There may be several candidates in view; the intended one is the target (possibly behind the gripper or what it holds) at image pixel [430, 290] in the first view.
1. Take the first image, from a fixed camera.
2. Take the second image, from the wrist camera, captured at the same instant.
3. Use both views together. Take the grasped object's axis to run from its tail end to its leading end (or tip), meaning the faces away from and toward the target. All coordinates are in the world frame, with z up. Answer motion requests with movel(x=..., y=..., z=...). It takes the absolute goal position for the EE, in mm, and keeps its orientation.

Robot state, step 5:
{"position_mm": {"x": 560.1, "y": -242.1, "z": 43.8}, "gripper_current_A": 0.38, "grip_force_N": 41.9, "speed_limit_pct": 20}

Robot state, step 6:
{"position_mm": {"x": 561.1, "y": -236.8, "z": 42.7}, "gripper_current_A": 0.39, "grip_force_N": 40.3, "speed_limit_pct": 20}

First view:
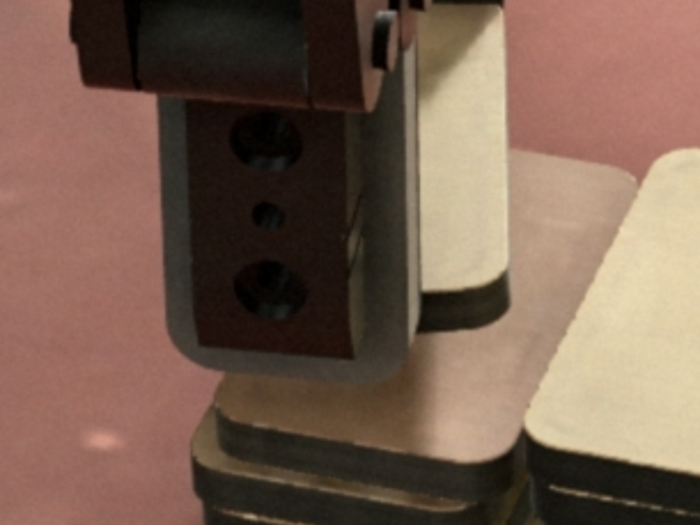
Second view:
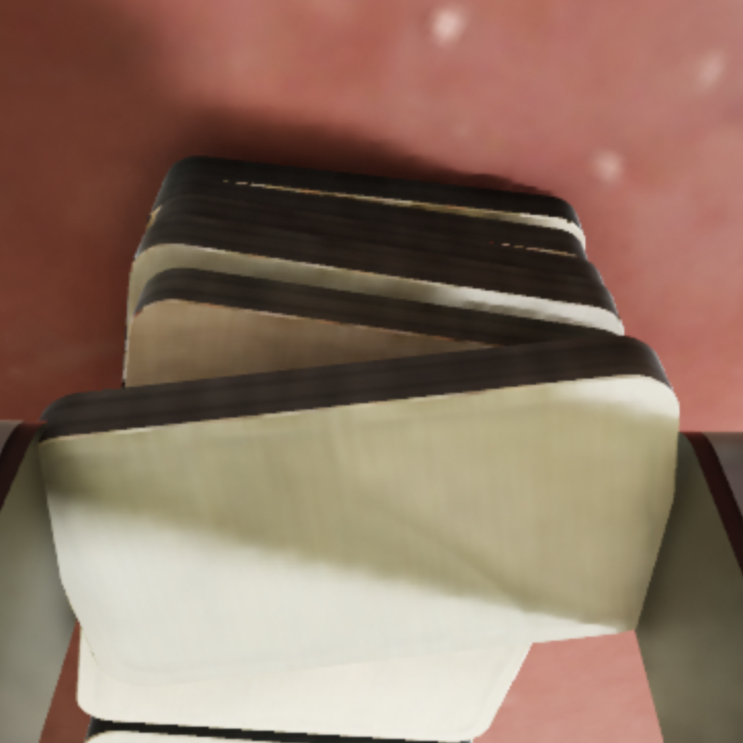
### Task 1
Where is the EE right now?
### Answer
{"x": 561.1, "y": -236.8, "z": 42.7}

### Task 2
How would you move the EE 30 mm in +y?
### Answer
movel(x=561.1, y=-206.8, z=42.7)
